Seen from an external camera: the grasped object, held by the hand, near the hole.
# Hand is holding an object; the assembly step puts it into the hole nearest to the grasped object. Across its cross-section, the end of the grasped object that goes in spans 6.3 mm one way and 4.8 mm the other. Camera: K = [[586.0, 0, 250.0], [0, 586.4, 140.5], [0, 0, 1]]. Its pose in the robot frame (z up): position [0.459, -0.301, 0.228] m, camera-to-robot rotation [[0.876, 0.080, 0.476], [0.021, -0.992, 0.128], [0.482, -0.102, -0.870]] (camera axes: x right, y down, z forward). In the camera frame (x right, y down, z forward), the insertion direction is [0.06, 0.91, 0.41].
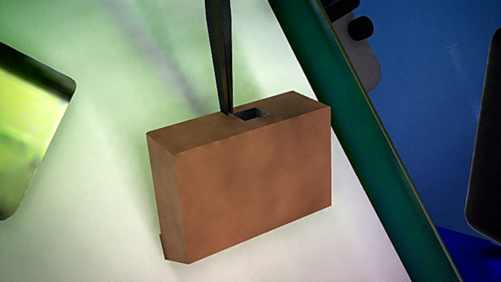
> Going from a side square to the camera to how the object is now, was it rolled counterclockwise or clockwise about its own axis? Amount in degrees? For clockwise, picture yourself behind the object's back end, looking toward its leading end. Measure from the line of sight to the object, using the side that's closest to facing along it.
Hard to tell from this view: probably between 20° counterclockwise and 49° counterclockwise. I'd look again from closer, or from another side.
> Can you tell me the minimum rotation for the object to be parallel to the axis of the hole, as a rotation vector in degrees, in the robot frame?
[-3, 0, -2]
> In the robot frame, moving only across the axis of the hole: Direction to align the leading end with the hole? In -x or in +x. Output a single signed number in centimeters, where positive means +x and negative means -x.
0.79
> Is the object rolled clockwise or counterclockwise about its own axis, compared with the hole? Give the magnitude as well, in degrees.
Hard to tell from this view: probably between 12° clockwise and 16° counterclockwise. A closer look or another angle would help.
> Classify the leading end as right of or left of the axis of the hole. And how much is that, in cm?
Left, 0.87 cm
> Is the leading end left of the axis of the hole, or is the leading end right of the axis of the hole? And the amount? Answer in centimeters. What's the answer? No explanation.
Left, 0.87 cm
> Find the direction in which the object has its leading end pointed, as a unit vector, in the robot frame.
[0.35, -0.81, -0.47]
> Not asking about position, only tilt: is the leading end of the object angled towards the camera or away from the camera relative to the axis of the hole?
Away
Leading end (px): (226, 112)
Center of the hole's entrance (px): (249, 114)
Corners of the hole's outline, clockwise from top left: (232, 114), (255, 107), (268, 114), (244, 121)
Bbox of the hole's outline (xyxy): [232, 107, 268, 121]
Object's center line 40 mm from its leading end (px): (218, 8)
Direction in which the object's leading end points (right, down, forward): [0.06, 0.88, 0.47]
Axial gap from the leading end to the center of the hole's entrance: 0.17 cm
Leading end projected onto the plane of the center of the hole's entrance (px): (227, 116)
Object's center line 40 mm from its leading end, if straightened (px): (217, 7)
